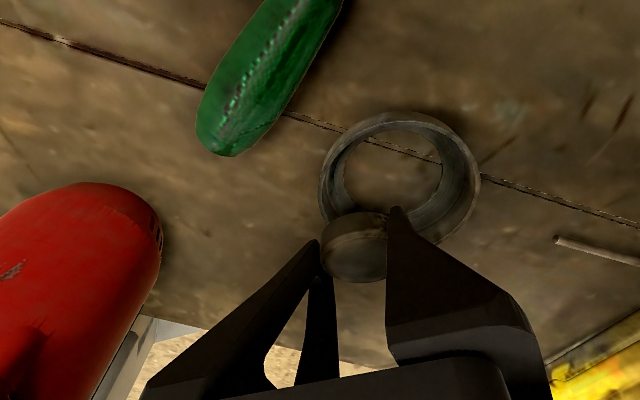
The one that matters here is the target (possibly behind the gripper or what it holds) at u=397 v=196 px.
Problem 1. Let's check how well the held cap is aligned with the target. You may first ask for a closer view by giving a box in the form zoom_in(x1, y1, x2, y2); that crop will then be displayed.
zoom_in(200, 30, 550, 380)
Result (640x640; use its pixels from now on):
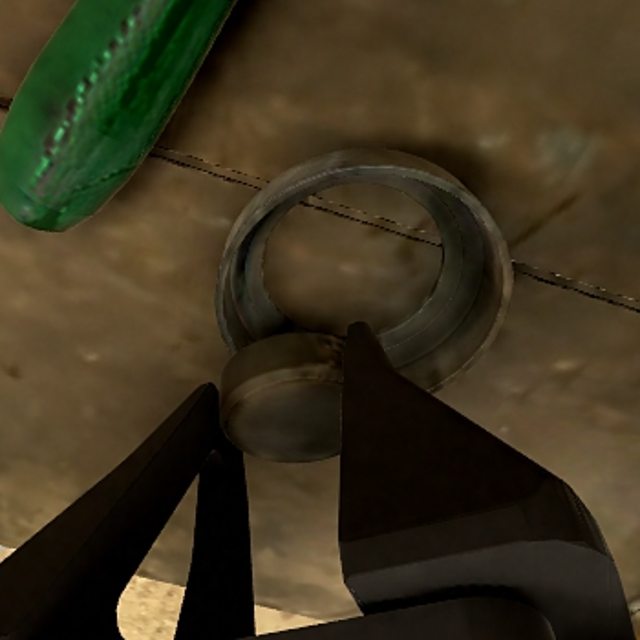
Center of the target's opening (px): (360, 304)
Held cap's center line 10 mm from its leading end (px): (299, 421)
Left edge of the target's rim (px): (225, 325)
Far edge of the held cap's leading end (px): (304, 423)
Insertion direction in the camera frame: [0.05, -0.55, 0.83]
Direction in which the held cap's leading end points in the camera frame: [-0.02, -0.72, 0.69]
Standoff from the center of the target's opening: 13 mm
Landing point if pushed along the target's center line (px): (292, 344)
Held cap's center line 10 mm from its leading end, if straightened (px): (297, 413)
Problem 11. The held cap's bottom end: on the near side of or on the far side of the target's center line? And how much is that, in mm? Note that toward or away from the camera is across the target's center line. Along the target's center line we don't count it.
Far side, 8 mm
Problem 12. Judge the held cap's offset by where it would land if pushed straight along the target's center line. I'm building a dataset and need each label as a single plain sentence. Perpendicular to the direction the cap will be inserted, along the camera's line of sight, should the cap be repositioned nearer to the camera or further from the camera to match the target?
It should be repositioned nearer to the camera.
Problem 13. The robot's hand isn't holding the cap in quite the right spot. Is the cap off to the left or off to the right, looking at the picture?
It's off to the left.
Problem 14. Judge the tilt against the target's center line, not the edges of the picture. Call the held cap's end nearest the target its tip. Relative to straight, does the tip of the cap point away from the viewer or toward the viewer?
toward
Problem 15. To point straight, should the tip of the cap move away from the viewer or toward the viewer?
away
